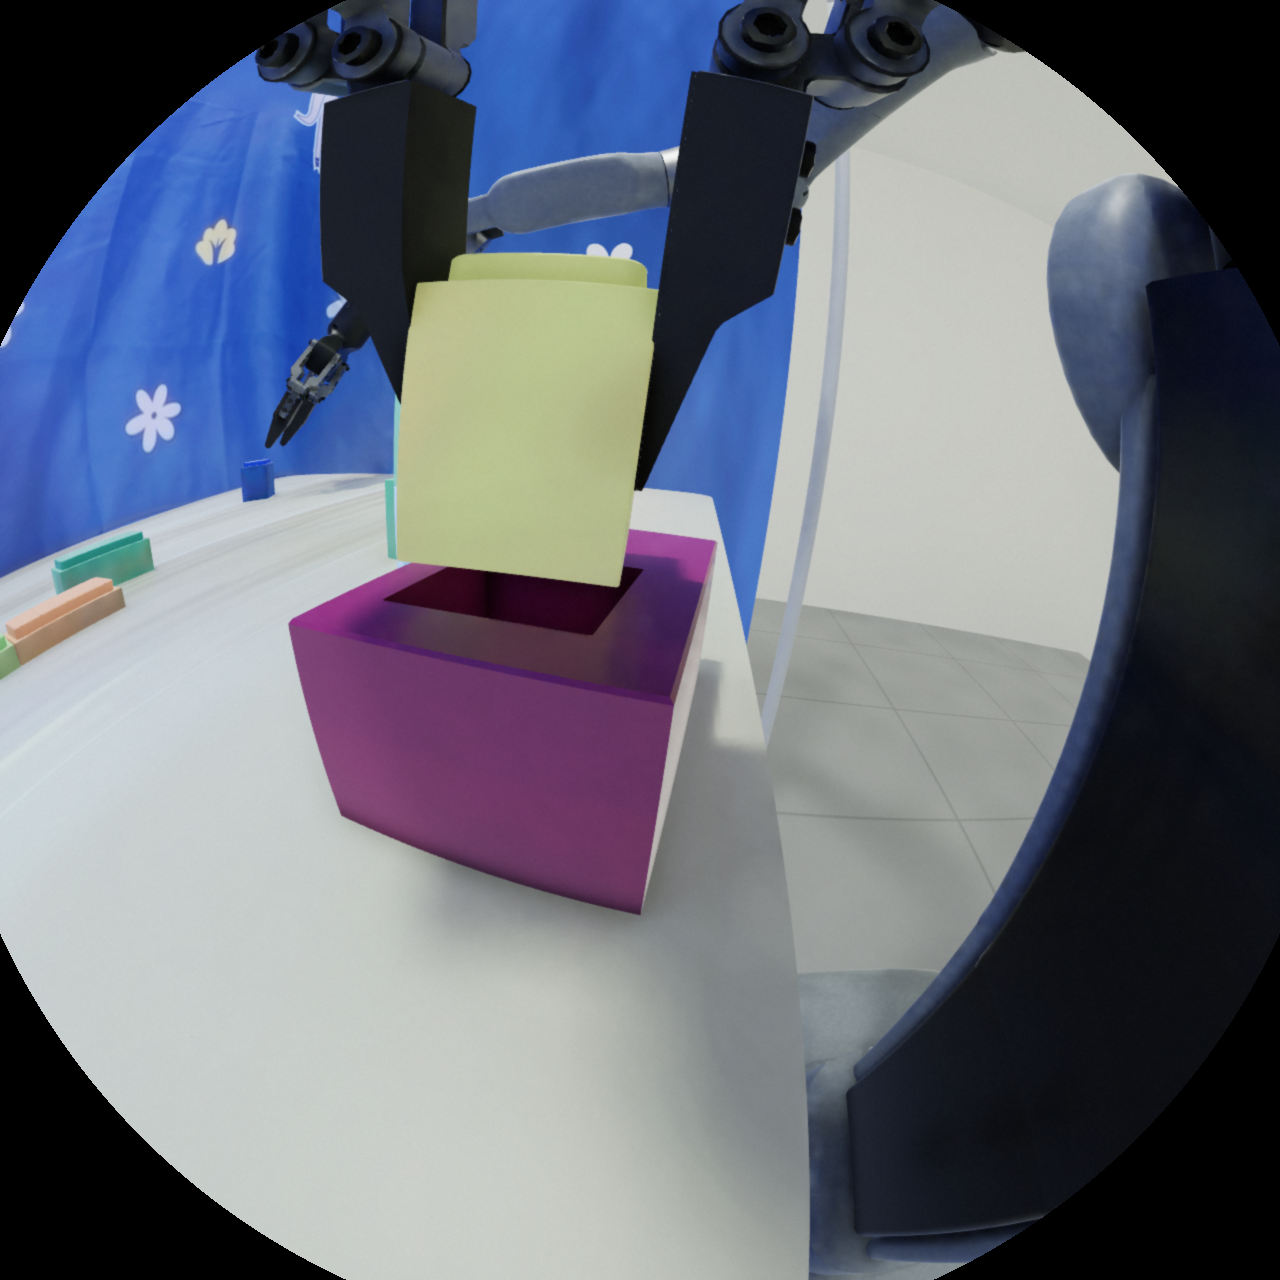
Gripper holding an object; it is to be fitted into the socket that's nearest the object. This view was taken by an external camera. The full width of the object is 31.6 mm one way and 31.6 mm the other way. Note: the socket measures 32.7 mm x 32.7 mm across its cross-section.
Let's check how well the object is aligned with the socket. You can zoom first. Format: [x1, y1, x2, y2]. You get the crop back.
[290, 250, 790, 750]
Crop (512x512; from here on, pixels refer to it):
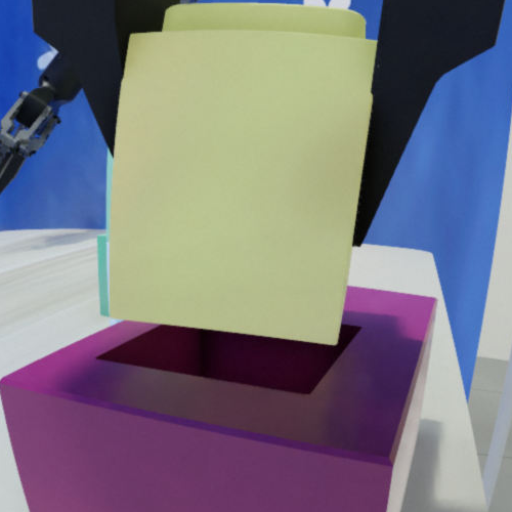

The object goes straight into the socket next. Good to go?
No. Swing the object's top 3° left, pivoting on its lower end. Twist it 11° clockwise, as seen from its top. Shift the object 2.5 mm towards the camera. Then push it straight in.

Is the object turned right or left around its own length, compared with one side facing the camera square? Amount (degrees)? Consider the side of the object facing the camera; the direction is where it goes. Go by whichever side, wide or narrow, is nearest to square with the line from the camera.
Left, 12°

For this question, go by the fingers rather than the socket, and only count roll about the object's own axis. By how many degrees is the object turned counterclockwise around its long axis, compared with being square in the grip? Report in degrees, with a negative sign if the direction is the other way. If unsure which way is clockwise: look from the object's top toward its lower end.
0

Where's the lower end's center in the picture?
(243, 301)

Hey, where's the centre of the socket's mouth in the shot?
(240, 339)

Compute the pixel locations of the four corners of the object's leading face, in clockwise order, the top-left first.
(108, 319), (184, 273), (346, 292), (337, 346)

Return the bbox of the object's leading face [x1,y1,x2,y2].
[108, 273, 346, 346]

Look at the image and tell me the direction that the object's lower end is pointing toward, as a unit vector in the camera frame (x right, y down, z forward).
[-0.14, 0.90, 0.42]

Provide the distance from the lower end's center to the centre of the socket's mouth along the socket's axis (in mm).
5.5 mm

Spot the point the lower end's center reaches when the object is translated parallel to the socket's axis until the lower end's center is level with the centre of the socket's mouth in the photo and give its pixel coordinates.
(243, 334)
